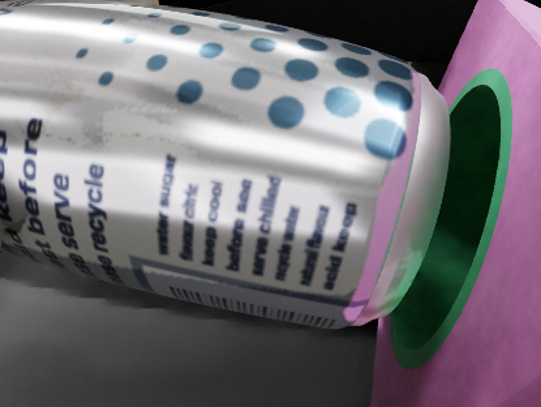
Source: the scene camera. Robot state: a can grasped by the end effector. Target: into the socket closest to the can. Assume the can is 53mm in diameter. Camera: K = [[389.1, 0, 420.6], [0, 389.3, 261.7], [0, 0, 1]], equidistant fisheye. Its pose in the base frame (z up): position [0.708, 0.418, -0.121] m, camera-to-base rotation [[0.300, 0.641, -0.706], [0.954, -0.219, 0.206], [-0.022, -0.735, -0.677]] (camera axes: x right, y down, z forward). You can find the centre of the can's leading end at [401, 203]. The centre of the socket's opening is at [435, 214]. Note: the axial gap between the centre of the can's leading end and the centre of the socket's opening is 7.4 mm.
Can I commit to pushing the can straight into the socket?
No. Swing the can's back end 5.9° away from the camera, pivoting on its leading end. Then guide it straight in.
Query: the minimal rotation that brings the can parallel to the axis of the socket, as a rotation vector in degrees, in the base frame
[1, -3, -5]
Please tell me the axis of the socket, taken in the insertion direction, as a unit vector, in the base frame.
[0.26, 0.89, -0.36]
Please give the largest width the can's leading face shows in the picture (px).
235 px
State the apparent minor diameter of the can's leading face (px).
65 px
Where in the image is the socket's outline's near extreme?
[483, 229]
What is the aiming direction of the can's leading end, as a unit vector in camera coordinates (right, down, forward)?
[0.92, 0.20, 0.34]
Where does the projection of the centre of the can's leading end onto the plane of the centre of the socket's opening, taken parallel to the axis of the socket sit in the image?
[436, 213]
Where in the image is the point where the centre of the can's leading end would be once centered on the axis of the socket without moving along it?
[400, 204]
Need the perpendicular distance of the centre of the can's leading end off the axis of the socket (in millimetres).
0.8 mm
